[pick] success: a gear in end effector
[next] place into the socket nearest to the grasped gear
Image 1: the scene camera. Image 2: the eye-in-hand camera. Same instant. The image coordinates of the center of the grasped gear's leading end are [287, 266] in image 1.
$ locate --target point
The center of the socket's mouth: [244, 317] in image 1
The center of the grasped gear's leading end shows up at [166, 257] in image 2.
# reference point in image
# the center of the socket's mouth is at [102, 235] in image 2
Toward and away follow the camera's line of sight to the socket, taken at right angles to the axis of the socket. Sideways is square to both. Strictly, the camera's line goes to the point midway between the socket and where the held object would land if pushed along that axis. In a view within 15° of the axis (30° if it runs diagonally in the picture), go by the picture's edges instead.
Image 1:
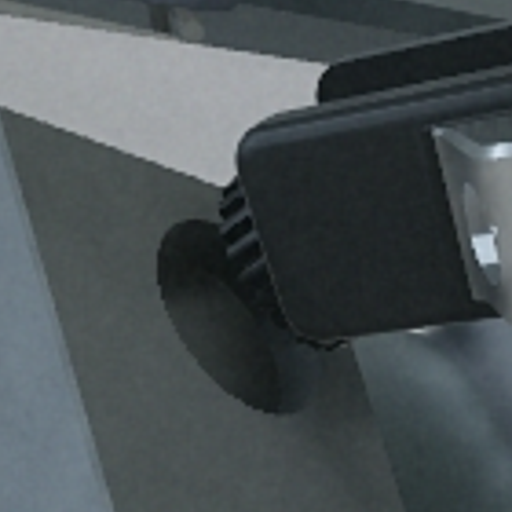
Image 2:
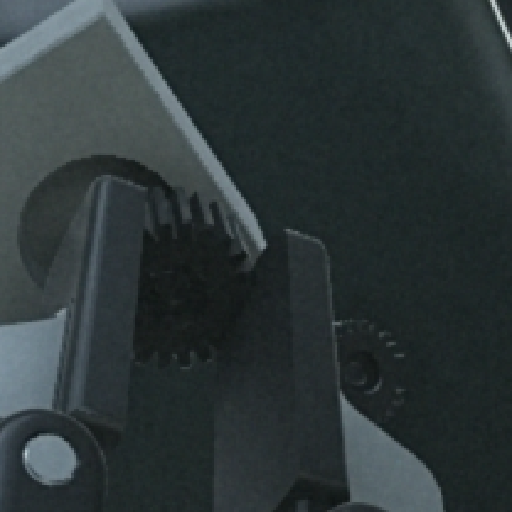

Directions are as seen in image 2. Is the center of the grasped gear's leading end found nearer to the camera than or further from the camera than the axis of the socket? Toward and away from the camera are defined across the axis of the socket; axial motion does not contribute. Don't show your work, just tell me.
further
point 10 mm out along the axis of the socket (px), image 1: [305, 273]
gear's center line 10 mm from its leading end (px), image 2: [173, 291]
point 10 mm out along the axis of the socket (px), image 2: [103, 265]
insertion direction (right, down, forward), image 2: [-0.07, -0.26, 0.96]
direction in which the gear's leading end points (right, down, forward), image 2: [-0.08, -0.30, 0.95]
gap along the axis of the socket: 2.9 mm
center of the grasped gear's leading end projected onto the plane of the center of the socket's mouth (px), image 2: [165, 248]
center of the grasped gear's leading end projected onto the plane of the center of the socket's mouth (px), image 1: [270, 279]
